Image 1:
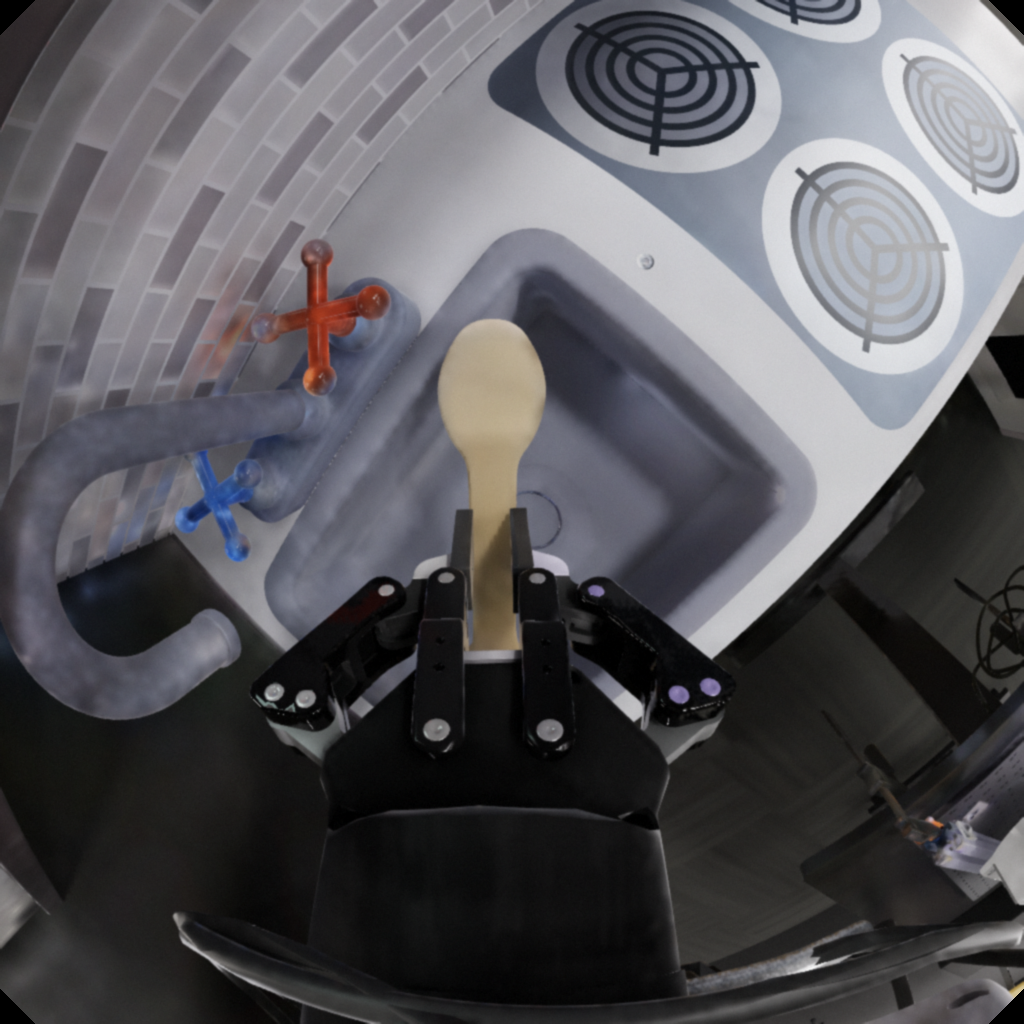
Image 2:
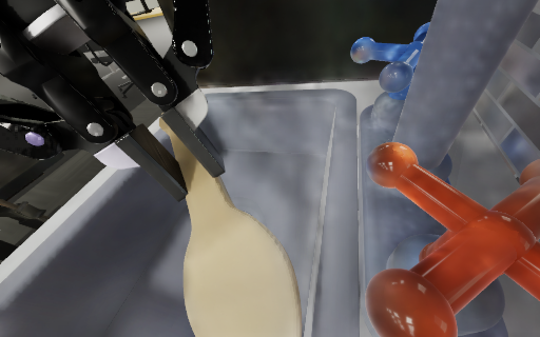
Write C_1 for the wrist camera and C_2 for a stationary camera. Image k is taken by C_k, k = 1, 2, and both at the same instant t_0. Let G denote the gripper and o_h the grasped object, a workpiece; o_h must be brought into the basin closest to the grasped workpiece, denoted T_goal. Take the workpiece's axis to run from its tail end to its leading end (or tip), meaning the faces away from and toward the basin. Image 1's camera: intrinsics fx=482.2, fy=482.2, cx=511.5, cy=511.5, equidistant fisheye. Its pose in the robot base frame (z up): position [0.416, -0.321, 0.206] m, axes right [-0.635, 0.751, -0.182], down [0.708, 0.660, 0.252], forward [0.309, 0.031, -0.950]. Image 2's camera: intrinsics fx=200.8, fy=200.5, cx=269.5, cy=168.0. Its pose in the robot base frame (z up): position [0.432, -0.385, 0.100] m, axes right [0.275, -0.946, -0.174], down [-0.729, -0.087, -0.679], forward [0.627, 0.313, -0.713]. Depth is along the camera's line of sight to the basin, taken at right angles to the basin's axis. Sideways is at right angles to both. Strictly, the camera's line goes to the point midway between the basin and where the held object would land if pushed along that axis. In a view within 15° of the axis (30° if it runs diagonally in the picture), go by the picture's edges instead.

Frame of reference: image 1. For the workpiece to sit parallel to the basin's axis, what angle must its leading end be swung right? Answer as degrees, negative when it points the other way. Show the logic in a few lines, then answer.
Leading end at [499, 513]
10 mm back along its center line: [498, 516]
If it were straight, that would be at [493, 520]
The difference has a component of 5.1 px right
At about 2.51 px/mm, that's 5.1 / 2.51 = 2.0 mm
Its tail end leans asin(2.0 / 10) = 12° that way, so its leading end points left
Answer: 12
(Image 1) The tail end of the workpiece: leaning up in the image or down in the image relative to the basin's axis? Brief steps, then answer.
Leading end at [499, 513]
10 mm back along its center line: [498, 516]
If it were straight, that would be at [493, 520]
The difference has a component of 3.3 px up in the image
At about 2.47 px/mm, that's 3.3 / 2.47 = 1.3 mm
Its tail end leans asin(1.3 / 10) = 7° that way, so its leading end points down in the image
Answer: up
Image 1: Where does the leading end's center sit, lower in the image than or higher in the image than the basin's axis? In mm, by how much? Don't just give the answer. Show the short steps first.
Leading end at [499, 513], basin at [501, 556]
Gap along the axis ≈ 17.7 mm
Pushed straight in, it lands at [507, 503]
Its miss has a component of 53.2 px up in the image
Scale that way ≈ 2.12 px/mm
Offset = 53.2 / 2.12 = 25.1 mm
Answer: 25.1 mm higher
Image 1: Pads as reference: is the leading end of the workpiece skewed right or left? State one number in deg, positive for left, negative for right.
0
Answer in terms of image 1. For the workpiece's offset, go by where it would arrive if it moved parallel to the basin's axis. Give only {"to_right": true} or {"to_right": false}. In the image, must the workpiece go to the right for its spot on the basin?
{"to_right": false}
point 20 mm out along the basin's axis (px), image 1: [491, 572]
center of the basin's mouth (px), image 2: [212, 180]
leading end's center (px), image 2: [205, 192]
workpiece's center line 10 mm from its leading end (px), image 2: [194, 184]
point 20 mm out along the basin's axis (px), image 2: [200, 160]
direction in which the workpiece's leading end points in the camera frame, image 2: [0.30, 0.49, 0.82]
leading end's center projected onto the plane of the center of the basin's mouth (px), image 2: [217, 209]
